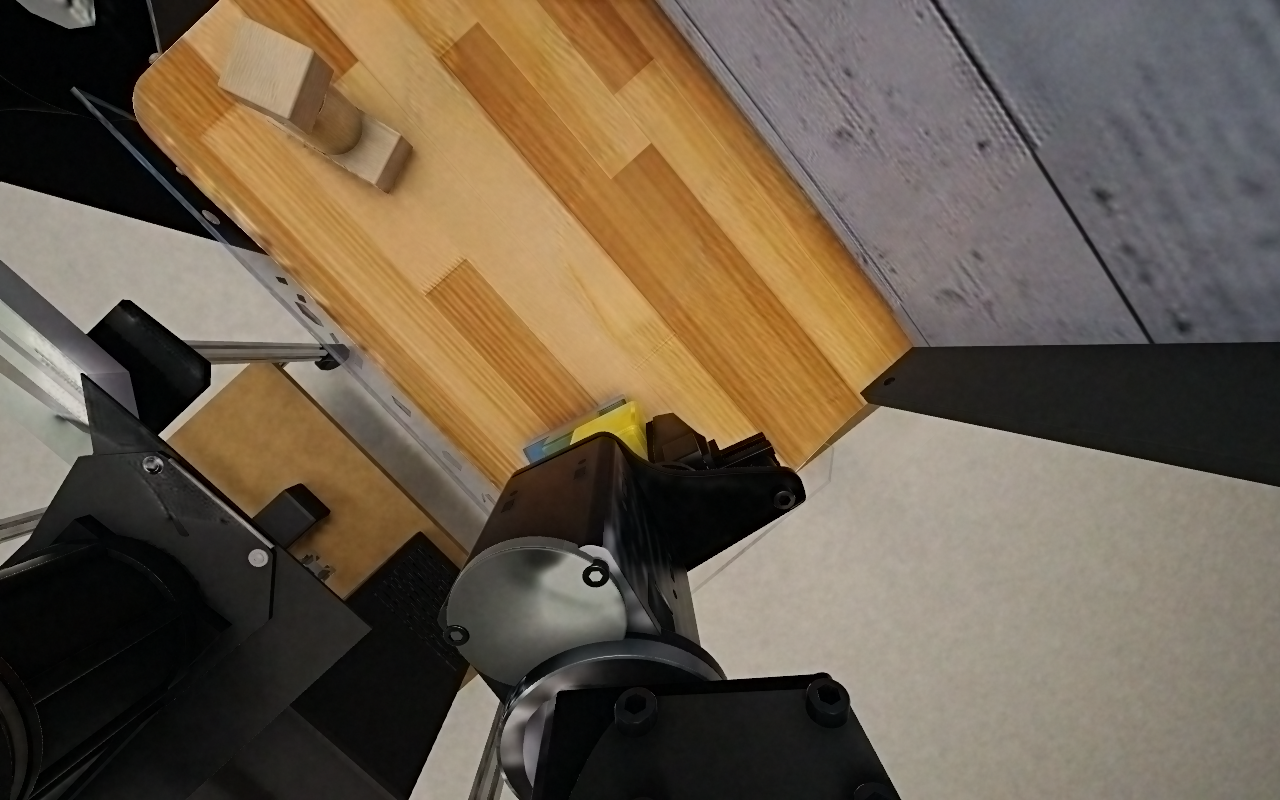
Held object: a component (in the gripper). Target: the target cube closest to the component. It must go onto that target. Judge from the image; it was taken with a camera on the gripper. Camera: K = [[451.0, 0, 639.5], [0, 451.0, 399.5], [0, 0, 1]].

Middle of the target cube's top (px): (583, 462)
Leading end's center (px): (620, 444)
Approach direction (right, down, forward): [-0.06, -0.11, 0.99]
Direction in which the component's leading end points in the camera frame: [-0.02, -0.31, 0.95]

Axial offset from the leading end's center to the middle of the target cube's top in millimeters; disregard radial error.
Hard to tell when looking along the axis: about 16 to 38 mm. A side view would settle it.
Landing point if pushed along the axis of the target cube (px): (620, 435)

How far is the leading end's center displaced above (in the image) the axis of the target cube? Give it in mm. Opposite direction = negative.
12.4

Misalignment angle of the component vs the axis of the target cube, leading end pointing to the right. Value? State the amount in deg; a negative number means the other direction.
2.0

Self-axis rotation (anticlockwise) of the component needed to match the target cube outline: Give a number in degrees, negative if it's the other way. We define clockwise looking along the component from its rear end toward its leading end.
-0.7

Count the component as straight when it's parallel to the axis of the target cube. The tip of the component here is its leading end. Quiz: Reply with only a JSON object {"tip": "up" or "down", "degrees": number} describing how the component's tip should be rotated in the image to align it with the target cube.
{"tip": "down", "degrees": 11.8}

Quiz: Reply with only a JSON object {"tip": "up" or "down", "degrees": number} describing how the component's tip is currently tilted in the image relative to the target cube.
{"tip": "up", "degrees": 11.8}
